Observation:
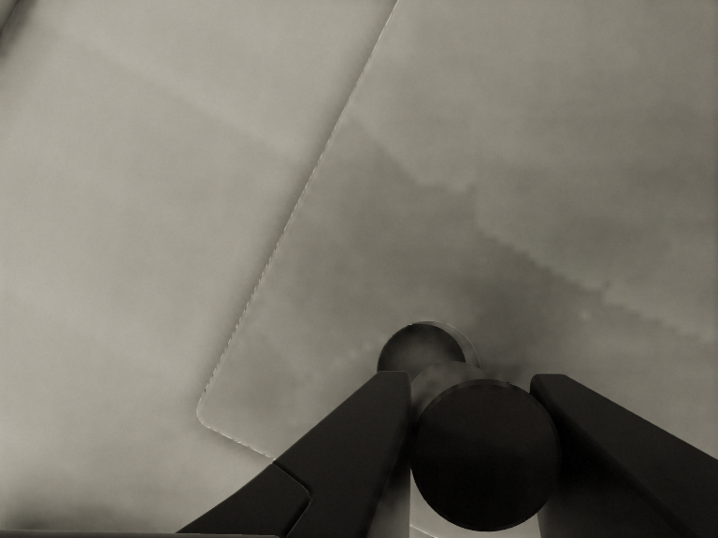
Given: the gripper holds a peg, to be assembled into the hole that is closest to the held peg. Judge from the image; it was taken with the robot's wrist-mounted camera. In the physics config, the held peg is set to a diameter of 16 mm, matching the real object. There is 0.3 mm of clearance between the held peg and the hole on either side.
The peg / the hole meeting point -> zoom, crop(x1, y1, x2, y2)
crop(320, 218, 640, 538)
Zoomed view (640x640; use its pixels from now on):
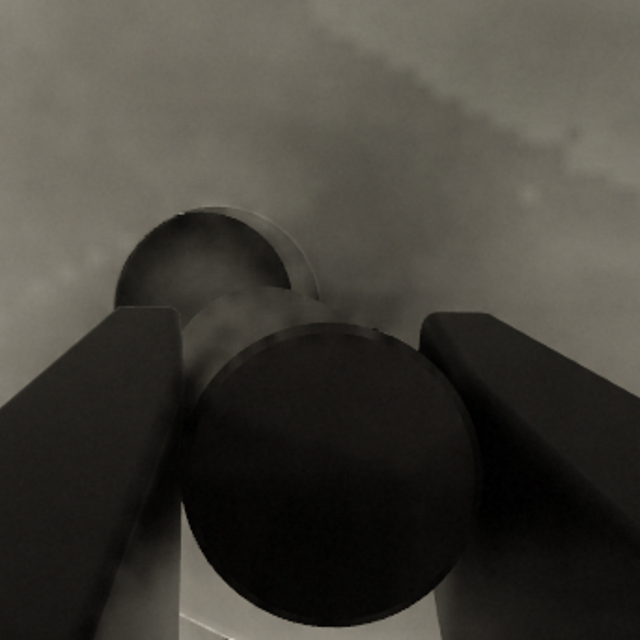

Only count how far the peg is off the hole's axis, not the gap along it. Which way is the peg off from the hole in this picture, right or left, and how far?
Right, 3.7 mm

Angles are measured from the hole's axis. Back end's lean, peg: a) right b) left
b

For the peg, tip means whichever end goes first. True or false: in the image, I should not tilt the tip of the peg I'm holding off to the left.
False

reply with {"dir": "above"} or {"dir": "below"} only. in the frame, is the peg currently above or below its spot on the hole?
{"dir": "below"}

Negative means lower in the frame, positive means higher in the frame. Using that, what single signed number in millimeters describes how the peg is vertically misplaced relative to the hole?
-6.0 mm

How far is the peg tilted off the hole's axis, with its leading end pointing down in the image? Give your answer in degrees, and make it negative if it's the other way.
-1.0

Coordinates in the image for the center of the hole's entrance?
(217, 309)

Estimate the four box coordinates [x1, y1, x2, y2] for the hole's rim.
[115, 208, 318, 412]

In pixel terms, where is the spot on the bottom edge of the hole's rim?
(218, 413)

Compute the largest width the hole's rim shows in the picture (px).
205

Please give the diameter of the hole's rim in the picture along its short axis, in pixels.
201

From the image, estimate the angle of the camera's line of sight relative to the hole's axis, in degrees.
6.6

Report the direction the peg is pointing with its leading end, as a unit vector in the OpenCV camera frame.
[0.04, 0.07, 1.00]

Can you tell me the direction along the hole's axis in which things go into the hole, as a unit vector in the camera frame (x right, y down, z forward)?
[-0.03, 0.09, 1.00]

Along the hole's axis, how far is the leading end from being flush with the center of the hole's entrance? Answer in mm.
Hard to tell from nearly end-on: about 0 to 12 mm. A side view would help.

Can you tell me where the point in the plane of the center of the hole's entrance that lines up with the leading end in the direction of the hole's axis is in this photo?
(263, 383)

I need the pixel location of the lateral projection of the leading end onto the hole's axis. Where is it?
(218, 310)
